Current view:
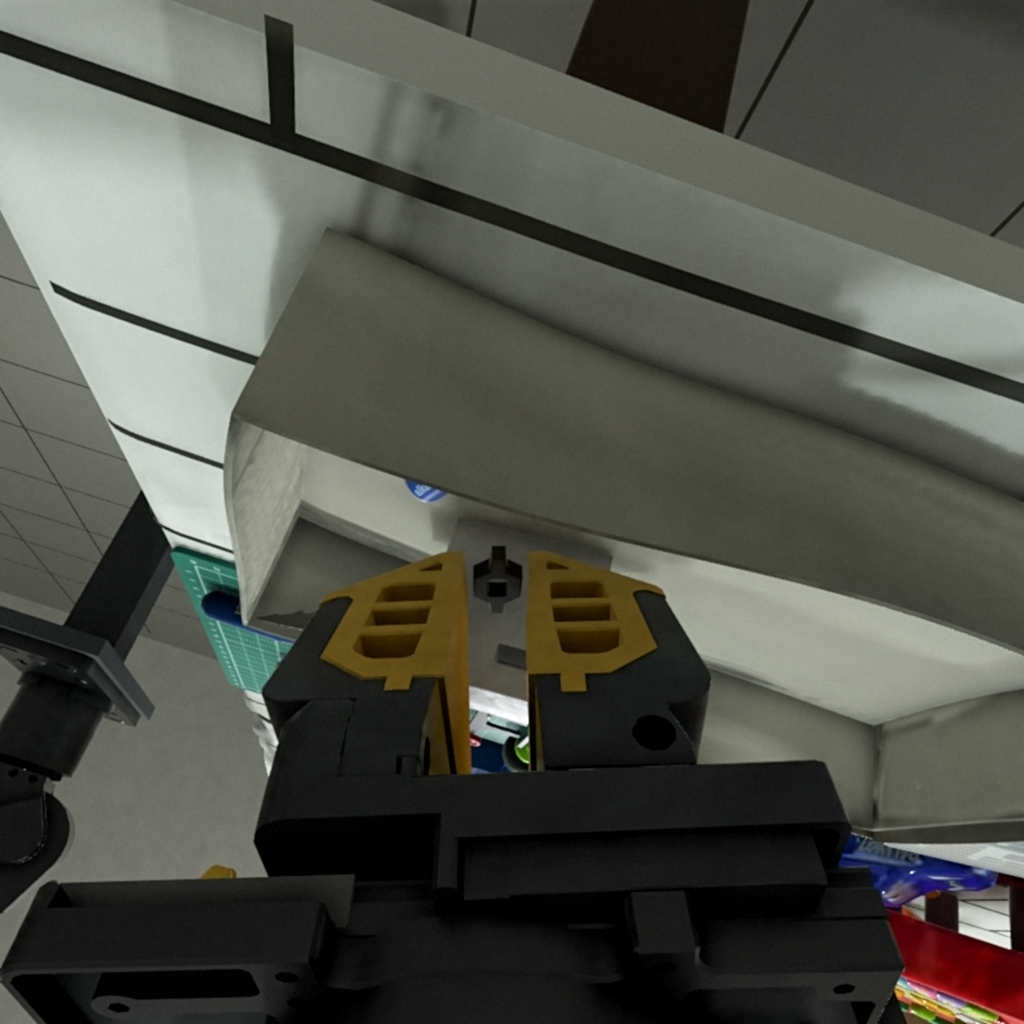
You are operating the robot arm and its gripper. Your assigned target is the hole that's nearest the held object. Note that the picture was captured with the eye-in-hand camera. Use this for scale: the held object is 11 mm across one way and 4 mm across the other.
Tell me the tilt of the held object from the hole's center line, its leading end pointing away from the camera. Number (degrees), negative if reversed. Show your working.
If it were straight, the held object would be seen about 22° from end-on
It's seen about 29° from end-on
Its back end leans 29 - 22 = 7° away from the camera, so its leading end points towards the camera
So: -7

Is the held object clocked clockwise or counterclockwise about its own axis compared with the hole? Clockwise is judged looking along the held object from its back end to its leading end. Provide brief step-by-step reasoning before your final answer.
Across its leading end, its midline runs from [489, 606] to [503, 606]
Matched to the hole, that would run from [489, 605] to [502, 608]
So it's rolled about 16° counterclockwise
So: counterclockwise

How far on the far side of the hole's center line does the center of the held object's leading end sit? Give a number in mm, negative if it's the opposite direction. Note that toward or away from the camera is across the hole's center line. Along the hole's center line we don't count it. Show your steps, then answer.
Leading end at [496, 606], hole at [517, 658]
Gap along the axis ≈ 29.5 mm
Pushed straight in, it lands at [493, 648]
Its miss has a component of 7.1 px away from the camera
Scale that way ≈ 3.54 px/mm
Offset = 7.1 / 3.54 = 2.0 mm
So: 2.0

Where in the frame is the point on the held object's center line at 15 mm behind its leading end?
[497, 574]

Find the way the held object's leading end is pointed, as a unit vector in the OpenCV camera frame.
[-0.04, 0.59, 0.81]

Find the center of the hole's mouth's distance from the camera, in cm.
21.8 cm

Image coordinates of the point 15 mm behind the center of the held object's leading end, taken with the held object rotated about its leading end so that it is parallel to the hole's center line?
[497, 581]

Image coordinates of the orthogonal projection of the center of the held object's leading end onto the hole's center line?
[523, 617]
